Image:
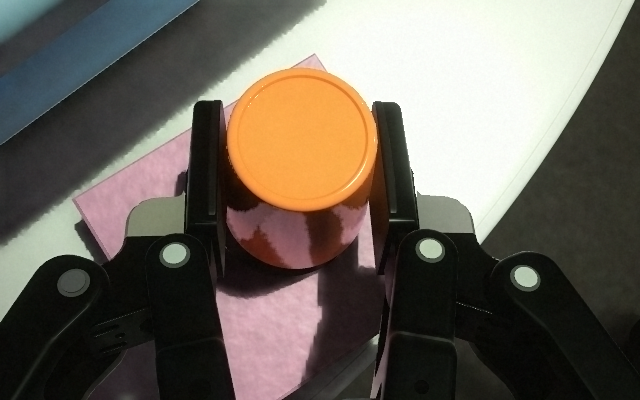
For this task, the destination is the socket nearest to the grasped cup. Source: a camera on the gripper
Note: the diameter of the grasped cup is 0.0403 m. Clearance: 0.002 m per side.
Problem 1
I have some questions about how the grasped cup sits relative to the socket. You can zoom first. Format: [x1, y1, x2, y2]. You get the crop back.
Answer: [150, 50, 460, 360]
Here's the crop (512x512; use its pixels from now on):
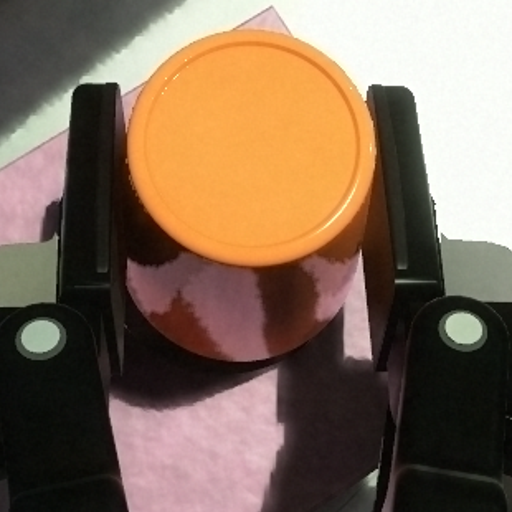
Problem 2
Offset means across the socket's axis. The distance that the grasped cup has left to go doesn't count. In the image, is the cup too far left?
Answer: No
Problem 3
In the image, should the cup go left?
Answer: Yes
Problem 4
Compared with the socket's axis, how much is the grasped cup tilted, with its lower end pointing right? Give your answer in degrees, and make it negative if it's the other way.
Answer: 0
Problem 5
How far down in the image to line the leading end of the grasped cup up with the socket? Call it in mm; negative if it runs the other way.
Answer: 0
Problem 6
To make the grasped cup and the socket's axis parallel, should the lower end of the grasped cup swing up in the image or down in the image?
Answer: up
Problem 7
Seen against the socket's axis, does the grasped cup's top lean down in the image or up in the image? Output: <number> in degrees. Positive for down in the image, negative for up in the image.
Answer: -4
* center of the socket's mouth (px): [225, 246]
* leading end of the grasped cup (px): [239, 242]
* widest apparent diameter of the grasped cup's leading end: 240 px
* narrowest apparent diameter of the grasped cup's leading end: 232 px
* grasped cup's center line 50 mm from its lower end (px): [251, 150]
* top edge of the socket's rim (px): [226, 123]
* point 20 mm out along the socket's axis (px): [226, 227]
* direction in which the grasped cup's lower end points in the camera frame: [-0.07, 0.22, 0.97]
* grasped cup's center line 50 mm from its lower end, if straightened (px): [249, 180]
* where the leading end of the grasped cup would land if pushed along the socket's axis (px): [238, 248]
